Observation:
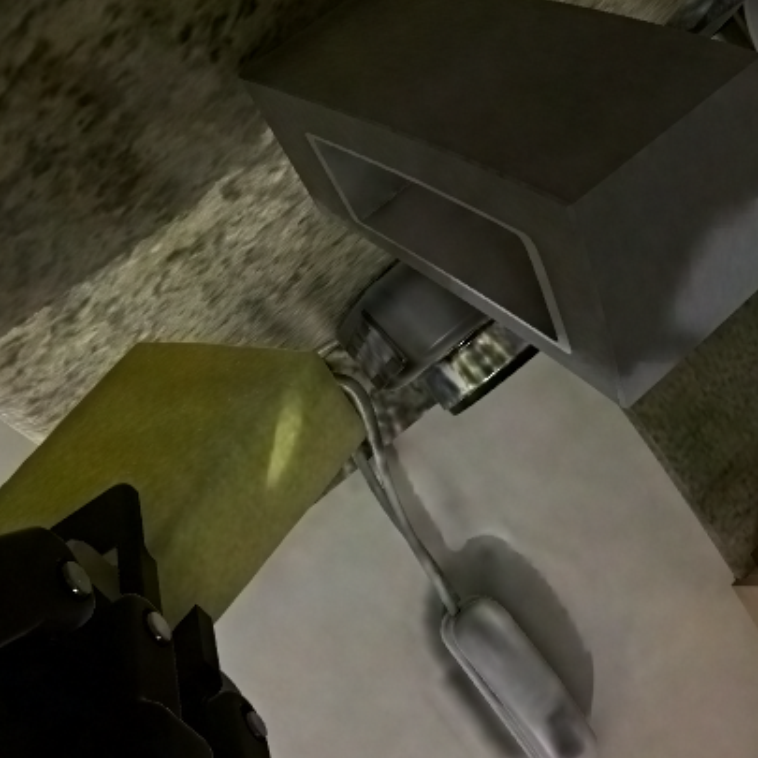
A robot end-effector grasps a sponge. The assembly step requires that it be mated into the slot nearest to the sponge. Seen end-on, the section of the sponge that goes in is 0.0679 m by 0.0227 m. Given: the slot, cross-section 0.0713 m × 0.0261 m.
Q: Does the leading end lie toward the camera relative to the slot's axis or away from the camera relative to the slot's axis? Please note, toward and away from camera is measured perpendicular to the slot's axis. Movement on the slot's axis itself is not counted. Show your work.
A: Leading end at (243,376), slot at (425,226)
Gap along the axis ≈ 46.6 mm
Pushed straight in, it lands at (402,251)
Its miss has a component of 33.7 px away from the camera
Scale that way ≈ 1.42 px/mm
Offset = 33.7 / 1.42 = 23.7 mm
Final answer: Away

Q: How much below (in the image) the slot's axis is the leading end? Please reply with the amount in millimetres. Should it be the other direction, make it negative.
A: 1.3

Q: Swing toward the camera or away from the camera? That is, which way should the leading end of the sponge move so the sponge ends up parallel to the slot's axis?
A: Toward

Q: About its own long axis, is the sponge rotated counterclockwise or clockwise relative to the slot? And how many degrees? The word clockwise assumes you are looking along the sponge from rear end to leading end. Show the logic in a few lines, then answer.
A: Across its leading end, its midline runs from (217,339) to (268,412)
Matched to the slot, that would run from (223,340) to (262,410)
So it's rolled about 10° counterclockwise
Final answer: Counterclockwise, 10°

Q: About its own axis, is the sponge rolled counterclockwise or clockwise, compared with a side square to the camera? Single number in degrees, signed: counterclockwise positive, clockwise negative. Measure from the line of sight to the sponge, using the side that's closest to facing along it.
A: -29

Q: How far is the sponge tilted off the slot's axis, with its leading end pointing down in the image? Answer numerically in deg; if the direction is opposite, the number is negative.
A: -8
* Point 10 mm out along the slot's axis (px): (388,254)
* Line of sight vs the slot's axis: 71°
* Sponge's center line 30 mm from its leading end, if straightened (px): (139,461)
